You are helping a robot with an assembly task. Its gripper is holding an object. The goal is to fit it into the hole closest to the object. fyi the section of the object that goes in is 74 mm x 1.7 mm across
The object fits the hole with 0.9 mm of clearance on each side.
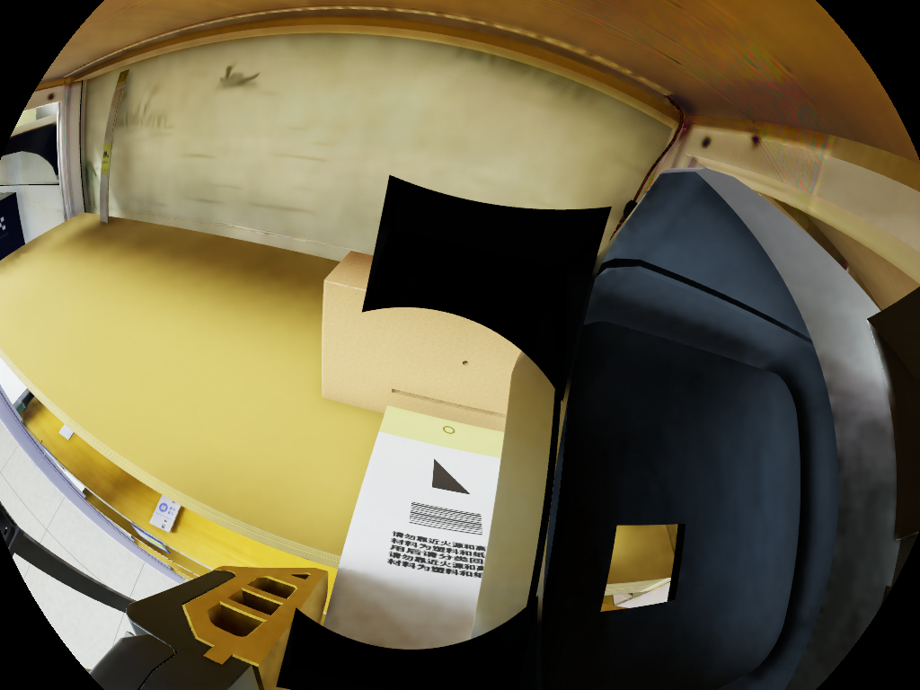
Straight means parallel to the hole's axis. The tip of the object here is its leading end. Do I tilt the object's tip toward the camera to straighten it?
Yes.
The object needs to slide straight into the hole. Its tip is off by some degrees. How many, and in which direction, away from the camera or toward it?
13 degrees, away from the camera.
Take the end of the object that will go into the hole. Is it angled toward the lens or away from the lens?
Away from the lens
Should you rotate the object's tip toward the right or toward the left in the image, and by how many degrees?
Toward the right, 2°
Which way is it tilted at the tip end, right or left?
left
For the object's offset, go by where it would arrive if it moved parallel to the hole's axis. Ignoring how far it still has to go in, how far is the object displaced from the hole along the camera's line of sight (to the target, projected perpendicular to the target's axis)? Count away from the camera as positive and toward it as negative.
-2.6 mm
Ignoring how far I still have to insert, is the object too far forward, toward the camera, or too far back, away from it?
It's too far forward.
